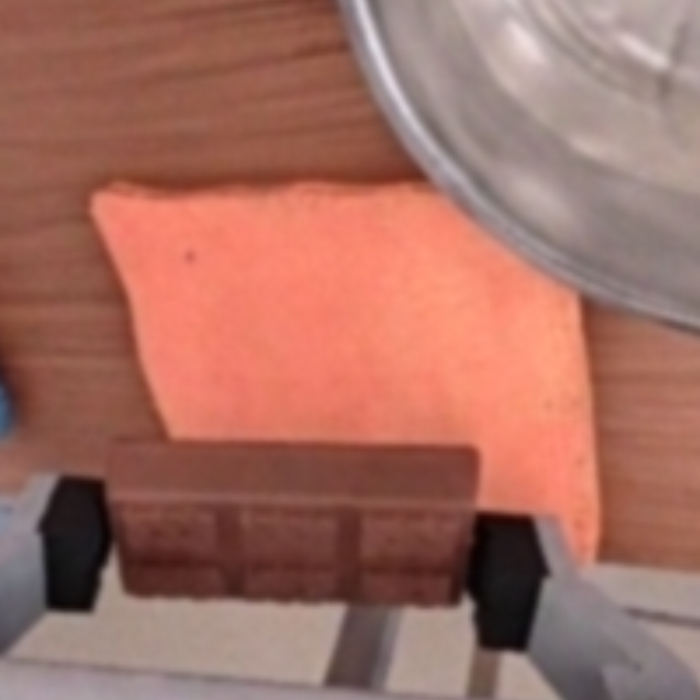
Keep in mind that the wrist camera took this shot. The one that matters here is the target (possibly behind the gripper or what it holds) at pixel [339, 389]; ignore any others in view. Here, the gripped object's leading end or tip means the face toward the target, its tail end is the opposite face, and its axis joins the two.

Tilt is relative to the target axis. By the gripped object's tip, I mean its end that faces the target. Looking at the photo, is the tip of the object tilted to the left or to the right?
To the left.
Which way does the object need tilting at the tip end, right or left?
Right
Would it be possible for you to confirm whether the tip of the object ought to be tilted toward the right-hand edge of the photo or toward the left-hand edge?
It ought to be tilted toward the right-hand edge.
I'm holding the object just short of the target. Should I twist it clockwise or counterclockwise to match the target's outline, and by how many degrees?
Counterclockwise, 12 degrees.
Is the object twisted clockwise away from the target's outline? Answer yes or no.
Yes
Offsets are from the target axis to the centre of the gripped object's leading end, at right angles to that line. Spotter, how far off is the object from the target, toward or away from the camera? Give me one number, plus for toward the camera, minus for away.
+2.3 mm
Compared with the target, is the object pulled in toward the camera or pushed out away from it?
Pulled in
